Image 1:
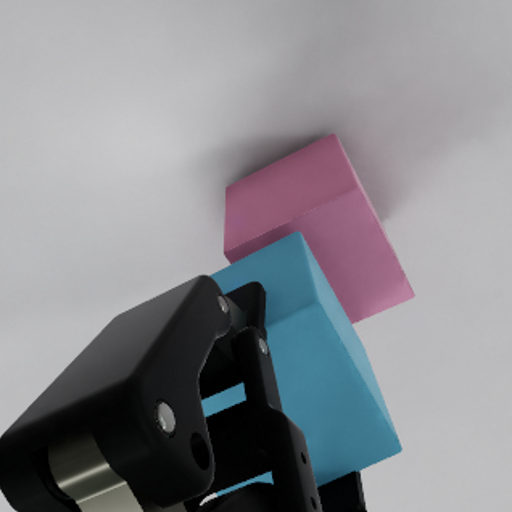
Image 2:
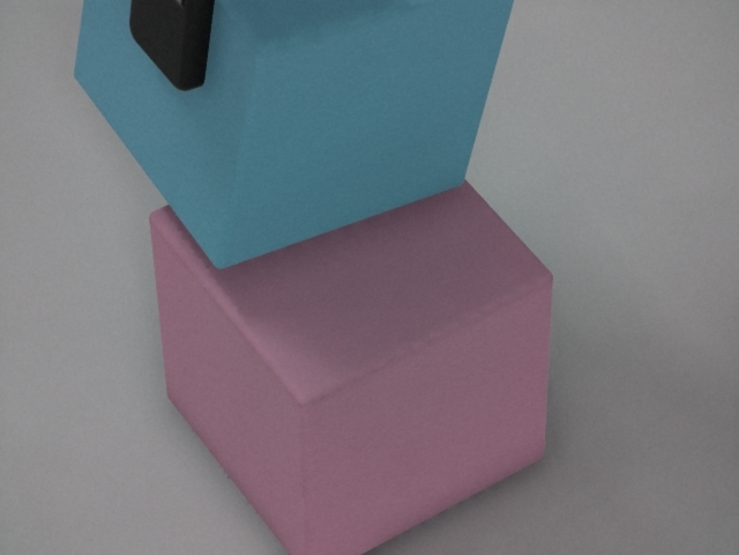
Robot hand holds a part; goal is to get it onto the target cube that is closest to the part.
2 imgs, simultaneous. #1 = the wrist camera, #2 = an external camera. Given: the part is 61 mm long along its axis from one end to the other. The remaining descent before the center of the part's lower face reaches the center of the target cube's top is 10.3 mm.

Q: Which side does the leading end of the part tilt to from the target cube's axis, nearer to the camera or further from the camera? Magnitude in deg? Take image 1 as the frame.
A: Further, 11°

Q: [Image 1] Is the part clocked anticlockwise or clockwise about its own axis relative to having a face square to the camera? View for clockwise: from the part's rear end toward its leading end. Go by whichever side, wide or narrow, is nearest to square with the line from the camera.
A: Anticlockwise

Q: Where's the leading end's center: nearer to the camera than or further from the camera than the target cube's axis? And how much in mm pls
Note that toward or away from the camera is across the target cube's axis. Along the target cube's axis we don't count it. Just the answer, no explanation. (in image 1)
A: Further, 11 mm

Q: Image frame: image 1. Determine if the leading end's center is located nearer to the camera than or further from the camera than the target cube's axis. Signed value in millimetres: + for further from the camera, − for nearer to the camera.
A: 11
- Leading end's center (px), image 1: (267, 322)
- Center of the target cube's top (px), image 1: (321, 276)
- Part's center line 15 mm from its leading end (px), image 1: (268, 341)
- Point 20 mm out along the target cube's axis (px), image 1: (328, 307)
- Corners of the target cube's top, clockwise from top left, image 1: (221, 253), (359, 186), (417, 298), (289, 353)
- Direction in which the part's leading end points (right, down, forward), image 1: [-0.01, -0.28, 0.96]
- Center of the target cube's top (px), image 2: (348, 242)
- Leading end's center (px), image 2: (267, 131)
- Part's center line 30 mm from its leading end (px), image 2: (289, 25)
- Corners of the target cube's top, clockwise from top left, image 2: (144, 211), (392, 94), (557, 274), (301, 404)
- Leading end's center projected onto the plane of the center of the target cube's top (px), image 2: (269, 165)
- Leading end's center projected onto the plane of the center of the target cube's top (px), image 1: (266, 306)

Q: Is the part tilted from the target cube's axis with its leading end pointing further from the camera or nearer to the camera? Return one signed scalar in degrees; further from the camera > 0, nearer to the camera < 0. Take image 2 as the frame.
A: -1

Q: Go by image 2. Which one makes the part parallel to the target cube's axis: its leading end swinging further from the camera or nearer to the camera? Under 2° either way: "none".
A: none

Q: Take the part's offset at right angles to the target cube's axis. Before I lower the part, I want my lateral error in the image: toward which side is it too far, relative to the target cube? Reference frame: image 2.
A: The left.

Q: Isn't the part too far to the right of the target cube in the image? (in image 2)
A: No
